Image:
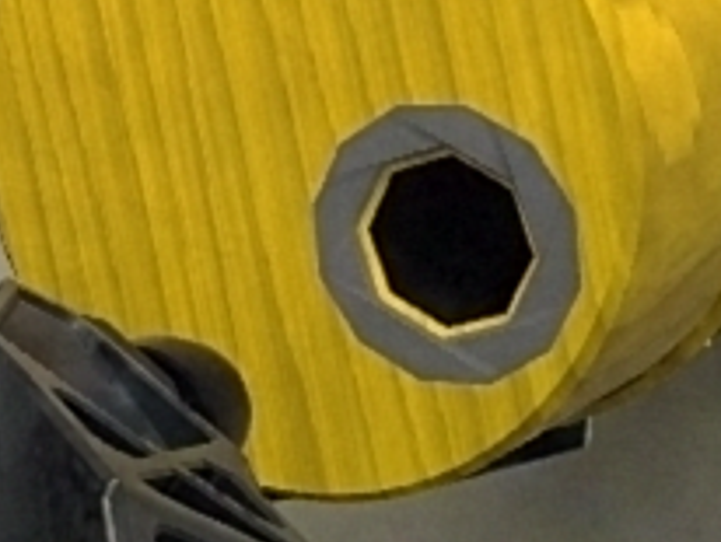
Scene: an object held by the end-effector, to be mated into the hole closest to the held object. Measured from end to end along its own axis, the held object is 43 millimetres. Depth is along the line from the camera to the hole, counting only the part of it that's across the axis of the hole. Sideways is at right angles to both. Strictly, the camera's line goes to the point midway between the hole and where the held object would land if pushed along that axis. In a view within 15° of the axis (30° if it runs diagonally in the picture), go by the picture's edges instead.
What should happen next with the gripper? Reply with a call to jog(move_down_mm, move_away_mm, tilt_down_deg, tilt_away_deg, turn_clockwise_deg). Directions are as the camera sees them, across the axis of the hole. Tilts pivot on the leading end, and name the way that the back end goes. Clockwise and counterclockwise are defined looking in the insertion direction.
jog(-2.7, -6.7, 0, 4, 0)
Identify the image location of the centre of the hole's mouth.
(443, 244)
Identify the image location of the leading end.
(192, 405)
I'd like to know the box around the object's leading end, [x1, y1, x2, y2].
[128, 334, 259, 476]
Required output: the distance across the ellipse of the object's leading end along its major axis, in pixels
148
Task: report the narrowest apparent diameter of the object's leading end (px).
125
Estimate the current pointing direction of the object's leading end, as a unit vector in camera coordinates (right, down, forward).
[0.60, -0.15, 0.78]
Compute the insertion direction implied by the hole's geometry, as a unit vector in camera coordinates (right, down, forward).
[0.65, -0.18, 0.74]
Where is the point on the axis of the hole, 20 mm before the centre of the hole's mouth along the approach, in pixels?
(316, 304)
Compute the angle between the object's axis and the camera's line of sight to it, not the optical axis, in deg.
31.3
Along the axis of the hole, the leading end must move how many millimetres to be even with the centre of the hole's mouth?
29.8 mm
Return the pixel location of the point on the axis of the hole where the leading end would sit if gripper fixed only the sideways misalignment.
(247, 336)
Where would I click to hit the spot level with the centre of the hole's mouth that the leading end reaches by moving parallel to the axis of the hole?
(391, 308)
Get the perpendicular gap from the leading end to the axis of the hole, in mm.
7.2
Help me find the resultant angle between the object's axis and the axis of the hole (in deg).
4.2
